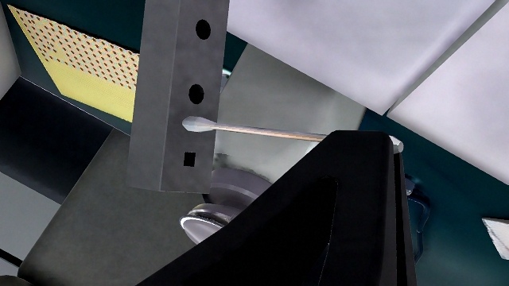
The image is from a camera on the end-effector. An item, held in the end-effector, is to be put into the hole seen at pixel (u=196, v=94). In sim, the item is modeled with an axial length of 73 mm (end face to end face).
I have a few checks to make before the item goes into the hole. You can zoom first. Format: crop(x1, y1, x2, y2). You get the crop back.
crop(140, 60, 290, 210)
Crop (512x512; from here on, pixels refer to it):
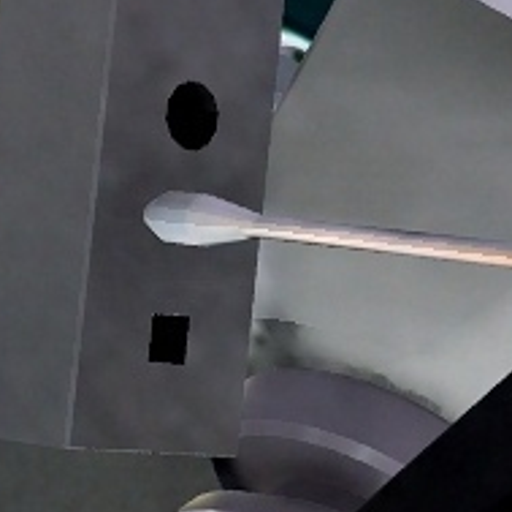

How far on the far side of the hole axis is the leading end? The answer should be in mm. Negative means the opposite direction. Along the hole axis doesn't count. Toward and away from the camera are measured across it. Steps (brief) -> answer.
Leading end at (153, 214), hole at (192, 115)
Gap along the axis ≈ 1.7 mm
Pushed straight in, it lands at (141, 214)
Its miss has a component of 51.3 px toward the camera
Scale that way ≈ 8.5 px/mm
Offset = 51.3 / 8.5 = 6.0 mm
=> -6.0

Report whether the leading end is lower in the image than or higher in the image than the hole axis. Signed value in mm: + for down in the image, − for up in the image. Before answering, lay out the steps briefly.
Leading end at (153, 214), hole at (192, 115)
Gap along the axis ≈ 1.7 mm
Pushed straight in, it lands at (141, 214)
Its miss has a component of 98.7 px down in the image
Scale that way ≈ 11.28 px/mm
Offset = 98.7 / 11.28 = 8.8 mm
=> 8.8

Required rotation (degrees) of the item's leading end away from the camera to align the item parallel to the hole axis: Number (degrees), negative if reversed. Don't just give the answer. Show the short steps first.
If it were straight, the item would be seen about 41° from end-on
It's seen about 39° from end-on
Its tail end leans 41 - 39 = 2° toward the camera, so its leading end points away from the camera
=> -2

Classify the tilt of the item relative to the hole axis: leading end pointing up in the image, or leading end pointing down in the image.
up

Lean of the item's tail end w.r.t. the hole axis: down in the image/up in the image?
down
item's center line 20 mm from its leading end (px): (309, 232)
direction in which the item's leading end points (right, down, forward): [-0.71, -0.09, 0.70]
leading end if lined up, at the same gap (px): (205, 115)
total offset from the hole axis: 10.6 mm
